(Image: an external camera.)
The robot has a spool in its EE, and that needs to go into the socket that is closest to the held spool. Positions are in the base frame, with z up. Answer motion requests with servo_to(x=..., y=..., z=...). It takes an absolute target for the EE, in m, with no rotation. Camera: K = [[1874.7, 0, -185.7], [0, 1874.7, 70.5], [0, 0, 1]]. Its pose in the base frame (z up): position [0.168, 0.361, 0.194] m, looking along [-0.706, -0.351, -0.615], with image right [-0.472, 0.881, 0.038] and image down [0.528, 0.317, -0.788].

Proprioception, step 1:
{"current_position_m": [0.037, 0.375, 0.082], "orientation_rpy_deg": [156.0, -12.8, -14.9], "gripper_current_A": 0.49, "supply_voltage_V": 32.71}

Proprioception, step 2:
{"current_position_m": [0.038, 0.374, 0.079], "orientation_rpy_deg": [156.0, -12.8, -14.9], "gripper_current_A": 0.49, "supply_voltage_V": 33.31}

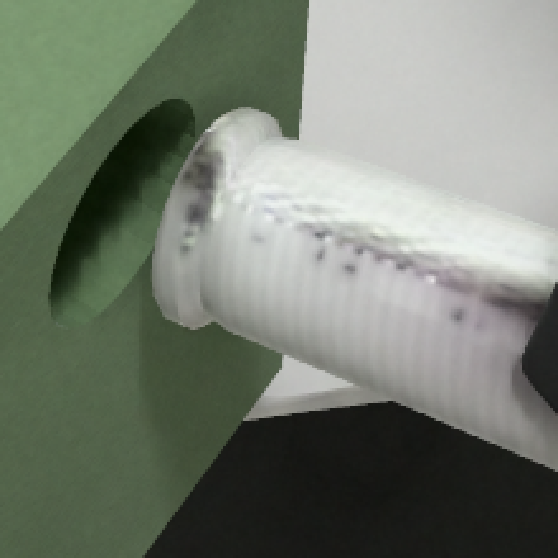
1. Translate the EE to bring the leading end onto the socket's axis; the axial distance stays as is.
servo_to(x=0.049, y=0.372, z=0.084)
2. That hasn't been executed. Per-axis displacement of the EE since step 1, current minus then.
[0.001, -0.001, -0.003]
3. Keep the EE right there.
servo_to(x=0.038, y=0.374, z=0.079)
